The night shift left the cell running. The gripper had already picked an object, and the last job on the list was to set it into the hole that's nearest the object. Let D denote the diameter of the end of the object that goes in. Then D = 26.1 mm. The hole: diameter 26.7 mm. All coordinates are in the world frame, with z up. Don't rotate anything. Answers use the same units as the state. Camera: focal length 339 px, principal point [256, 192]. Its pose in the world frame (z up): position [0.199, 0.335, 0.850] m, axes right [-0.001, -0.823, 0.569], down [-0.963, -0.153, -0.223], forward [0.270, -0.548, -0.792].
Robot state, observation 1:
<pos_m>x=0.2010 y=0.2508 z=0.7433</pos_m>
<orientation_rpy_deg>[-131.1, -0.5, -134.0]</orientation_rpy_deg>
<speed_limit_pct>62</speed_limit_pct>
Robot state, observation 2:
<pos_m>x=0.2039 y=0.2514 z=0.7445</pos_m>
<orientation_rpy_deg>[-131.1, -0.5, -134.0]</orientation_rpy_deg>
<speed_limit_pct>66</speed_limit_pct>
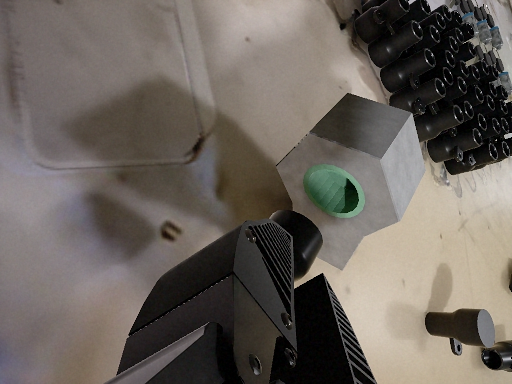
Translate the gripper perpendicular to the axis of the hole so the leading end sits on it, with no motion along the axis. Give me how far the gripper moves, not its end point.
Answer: x=-0.0008 y=-0.0009 z=0.0032
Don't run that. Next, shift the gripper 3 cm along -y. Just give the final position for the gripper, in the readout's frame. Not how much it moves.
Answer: x=0.2039 y=0.2214 z=0.7445
